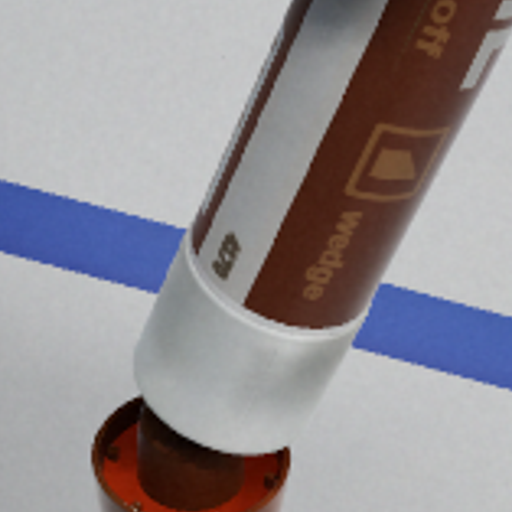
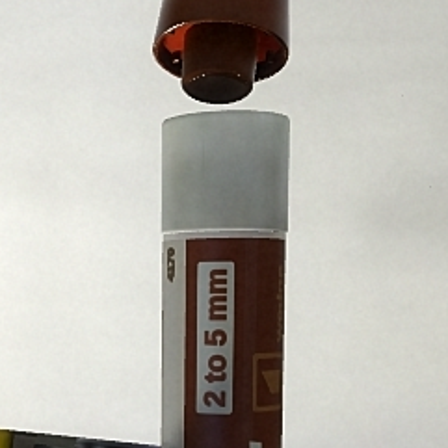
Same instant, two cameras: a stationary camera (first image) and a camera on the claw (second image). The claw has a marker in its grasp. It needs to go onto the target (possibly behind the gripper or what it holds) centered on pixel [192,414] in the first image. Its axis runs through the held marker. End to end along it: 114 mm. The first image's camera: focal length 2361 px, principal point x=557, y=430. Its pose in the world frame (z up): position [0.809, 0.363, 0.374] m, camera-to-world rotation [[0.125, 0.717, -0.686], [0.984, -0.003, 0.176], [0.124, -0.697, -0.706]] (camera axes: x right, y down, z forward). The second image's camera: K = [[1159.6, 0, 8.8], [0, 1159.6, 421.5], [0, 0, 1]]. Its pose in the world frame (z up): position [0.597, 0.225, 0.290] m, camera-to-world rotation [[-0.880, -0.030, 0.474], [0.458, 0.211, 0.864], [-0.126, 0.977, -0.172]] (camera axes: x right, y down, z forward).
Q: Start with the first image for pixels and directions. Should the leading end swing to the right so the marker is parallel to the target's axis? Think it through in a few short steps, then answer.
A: Leading end at x=222, y=385
30 mm back along its center line: x=335, y=151
If it were straight, that would be at x=231, y=134
The difference has a component of 105.5 px to the right
At about 11.76 px/mm, that's 105.5 / 11.76 = 9.0 mm
Its back end leans asin(9.0 / 30) = 17° that way, so its leading end points to the left
Answer: Yes
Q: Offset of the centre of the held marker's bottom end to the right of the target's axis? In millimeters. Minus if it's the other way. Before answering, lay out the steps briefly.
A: Leading end at x=222, y=385, target at x=192, y=414
Gap along the axis ≈ 3.2 mm
Pushed straight on, it lands at x=222, y=409
Its miss has a component of 29.2 px to the right
Scale that way ≈ 10.66 px/mm
Offset = 29.2 / 10.66 = 2.7 mm
Answer: 2.7
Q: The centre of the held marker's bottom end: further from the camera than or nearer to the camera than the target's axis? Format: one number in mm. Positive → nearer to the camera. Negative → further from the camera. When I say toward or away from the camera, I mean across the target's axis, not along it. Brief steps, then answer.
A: The first image: leading end at x=222, y=385, target at x=192, y=414
The second image: leading end at x=225, y=120, target at x=216, y=90
Let g be the gap along the axis, d the offset away from the first image's camera, and s the offset to the right in the first image
s ≈ 2.7 mm
In the first image it looks 2.9 mm out along the axis: 0.7 g + 0.71 d - 0.01 s = 2.9
In the second image it looks 3.9 mm out along the axis: 0.89 g - 0.14 d + 0.43 s = 3.9
Solving: g = 3.2 mm, d = 0.9 mm
Answer: -0.9
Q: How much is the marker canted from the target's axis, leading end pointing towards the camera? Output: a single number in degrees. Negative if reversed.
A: 0
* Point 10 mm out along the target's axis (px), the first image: x=194, y=338
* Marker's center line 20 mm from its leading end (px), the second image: x=223, y=263
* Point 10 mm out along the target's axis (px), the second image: x=209, y=157
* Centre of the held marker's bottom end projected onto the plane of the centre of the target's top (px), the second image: x=227, y=98
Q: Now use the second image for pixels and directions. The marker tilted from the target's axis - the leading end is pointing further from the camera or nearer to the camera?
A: Nearer
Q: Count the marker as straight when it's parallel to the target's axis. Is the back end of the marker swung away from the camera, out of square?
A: Yes
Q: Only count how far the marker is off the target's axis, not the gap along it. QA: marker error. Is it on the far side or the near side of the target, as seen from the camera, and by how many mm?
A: Far side, 2.3 mm
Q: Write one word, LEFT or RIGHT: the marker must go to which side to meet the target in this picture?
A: LEFT
